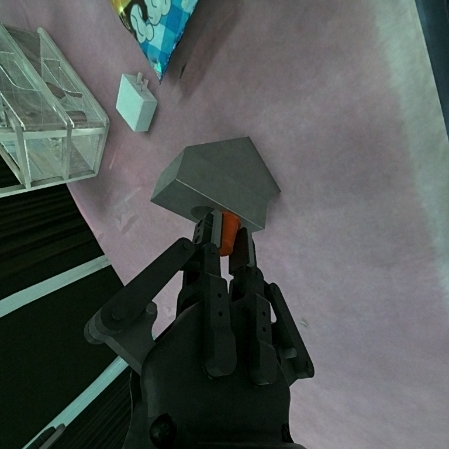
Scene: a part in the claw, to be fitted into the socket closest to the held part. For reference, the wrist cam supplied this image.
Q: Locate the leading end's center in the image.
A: (223, 222)

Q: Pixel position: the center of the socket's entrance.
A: (208, 215)

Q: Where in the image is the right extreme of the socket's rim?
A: (225, 219)

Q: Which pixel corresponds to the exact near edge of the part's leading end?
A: (226, 210)

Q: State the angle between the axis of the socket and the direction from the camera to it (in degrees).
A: 63.8°

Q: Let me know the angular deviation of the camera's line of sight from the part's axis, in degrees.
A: 49.5°

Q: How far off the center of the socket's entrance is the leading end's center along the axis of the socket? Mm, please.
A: 5 mm

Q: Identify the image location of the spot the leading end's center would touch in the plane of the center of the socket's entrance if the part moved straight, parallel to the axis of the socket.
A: (224, 217)

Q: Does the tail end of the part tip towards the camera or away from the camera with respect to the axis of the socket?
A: Towards

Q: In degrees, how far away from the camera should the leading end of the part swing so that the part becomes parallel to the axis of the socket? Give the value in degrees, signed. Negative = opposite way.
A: -15.5

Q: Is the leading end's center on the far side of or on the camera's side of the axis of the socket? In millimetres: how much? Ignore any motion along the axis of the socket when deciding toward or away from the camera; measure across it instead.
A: Camera's side, 3 mm

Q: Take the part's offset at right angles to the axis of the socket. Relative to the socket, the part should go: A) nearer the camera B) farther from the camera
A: B
